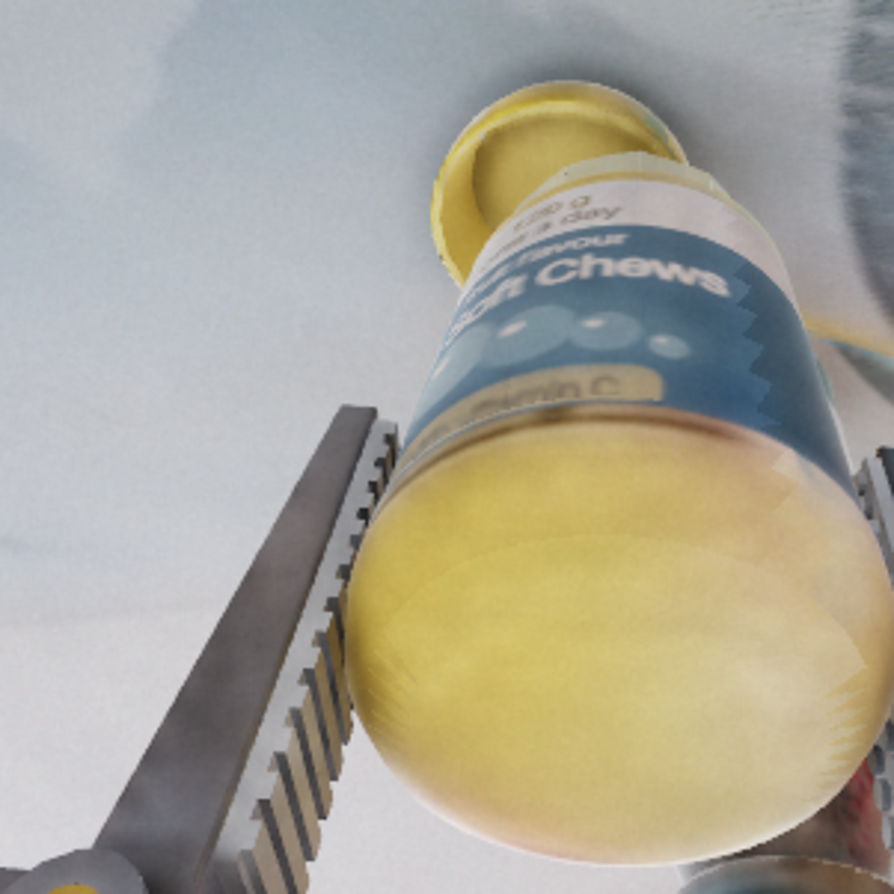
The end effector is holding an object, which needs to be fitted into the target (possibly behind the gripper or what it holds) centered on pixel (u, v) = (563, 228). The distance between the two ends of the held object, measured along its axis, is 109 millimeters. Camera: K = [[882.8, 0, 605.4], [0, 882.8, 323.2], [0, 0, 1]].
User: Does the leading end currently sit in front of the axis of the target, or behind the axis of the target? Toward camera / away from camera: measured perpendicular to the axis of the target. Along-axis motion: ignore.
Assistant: in front

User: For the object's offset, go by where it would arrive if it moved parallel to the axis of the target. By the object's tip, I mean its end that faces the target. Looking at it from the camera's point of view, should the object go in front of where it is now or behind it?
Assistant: behind

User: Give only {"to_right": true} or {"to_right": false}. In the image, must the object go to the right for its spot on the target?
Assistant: {"to_right": false}

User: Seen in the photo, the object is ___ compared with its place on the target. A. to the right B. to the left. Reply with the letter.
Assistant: A

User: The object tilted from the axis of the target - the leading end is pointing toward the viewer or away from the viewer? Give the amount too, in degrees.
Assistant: 6° away

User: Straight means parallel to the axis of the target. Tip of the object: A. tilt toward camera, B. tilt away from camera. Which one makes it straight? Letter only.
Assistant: A

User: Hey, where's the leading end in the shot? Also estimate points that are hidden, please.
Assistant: (628, 273)

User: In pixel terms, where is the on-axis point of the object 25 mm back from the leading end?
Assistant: (627, 335)

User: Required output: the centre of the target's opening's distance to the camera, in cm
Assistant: 20.2 cm

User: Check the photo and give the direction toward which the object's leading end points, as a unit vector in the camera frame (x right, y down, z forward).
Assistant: [0.03, -0.50, 0.86]

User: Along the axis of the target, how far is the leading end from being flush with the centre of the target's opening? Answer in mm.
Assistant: 19 mm

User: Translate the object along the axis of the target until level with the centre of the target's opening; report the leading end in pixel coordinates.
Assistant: (630, 228)

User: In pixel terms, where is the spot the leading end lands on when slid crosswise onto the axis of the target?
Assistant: (556, 274)
